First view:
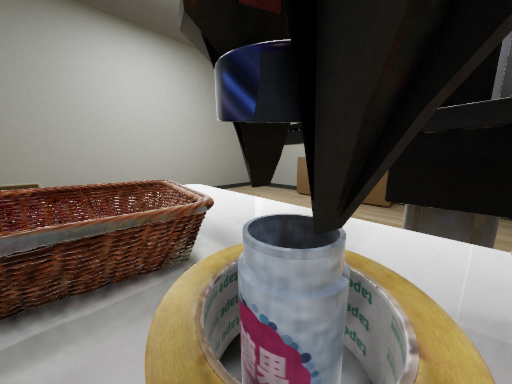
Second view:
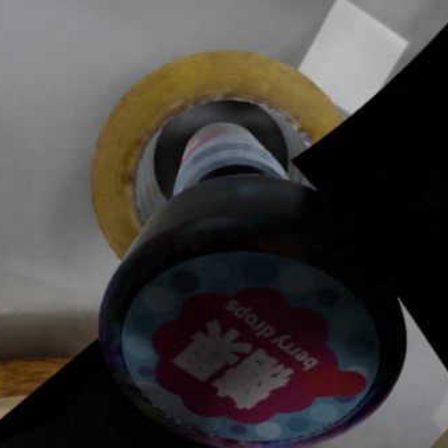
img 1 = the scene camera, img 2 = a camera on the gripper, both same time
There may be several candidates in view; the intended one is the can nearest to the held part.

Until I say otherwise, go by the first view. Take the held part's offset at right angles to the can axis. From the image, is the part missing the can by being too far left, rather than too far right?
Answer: Yes

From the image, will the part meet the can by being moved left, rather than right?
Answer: No

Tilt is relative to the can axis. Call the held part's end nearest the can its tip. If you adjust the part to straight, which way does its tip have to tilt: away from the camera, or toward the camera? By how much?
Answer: Toward the camera, 10.2 degrees

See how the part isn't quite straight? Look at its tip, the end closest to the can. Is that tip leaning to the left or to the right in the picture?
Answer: Left

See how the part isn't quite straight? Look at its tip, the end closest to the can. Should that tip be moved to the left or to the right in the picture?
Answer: Right

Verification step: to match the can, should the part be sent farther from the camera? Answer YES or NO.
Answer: YES

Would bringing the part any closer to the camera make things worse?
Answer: Yes
